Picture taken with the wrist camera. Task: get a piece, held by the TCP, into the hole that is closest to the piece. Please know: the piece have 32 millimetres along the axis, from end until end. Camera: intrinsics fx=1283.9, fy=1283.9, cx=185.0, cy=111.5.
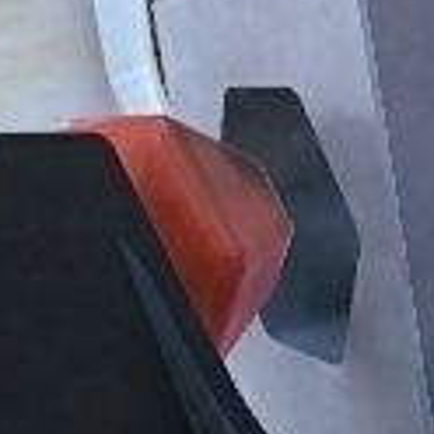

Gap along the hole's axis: 4.6 mm
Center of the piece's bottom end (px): (238, 225)
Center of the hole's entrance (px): (280, 220)
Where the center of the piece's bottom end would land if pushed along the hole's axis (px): (277, 214)
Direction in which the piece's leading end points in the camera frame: [0.72, -0.12, 0.68]

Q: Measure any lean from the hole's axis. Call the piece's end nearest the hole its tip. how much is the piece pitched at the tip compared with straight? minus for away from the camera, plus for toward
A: -21°

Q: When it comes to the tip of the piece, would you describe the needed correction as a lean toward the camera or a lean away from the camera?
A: Toward
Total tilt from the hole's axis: 21 degrees
